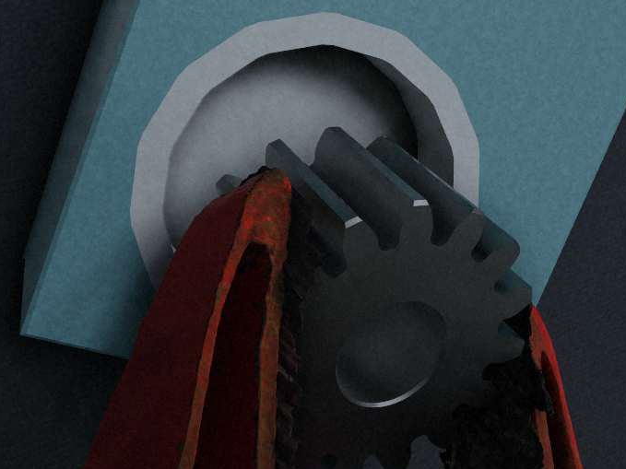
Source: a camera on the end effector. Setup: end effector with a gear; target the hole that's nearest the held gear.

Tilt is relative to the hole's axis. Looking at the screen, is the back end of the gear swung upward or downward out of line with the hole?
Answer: downward
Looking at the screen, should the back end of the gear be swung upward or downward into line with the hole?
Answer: upward
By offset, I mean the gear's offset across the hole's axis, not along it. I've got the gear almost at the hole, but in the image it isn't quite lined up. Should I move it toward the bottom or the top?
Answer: top
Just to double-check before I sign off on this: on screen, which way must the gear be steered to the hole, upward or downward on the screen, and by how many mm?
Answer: Upward, 8.3 mm
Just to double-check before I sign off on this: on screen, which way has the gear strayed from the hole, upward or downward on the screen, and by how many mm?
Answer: Downward, 8.3 mm
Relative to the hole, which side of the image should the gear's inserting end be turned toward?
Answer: Right
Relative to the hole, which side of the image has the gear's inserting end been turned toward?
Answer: Left
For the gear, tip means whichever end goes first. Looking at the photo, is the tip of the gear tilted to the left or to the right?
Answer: To the left.
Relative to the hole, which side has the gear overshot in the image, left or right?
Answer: Left
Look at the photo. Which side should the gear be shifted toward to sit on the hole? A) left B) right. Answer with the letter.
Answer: B
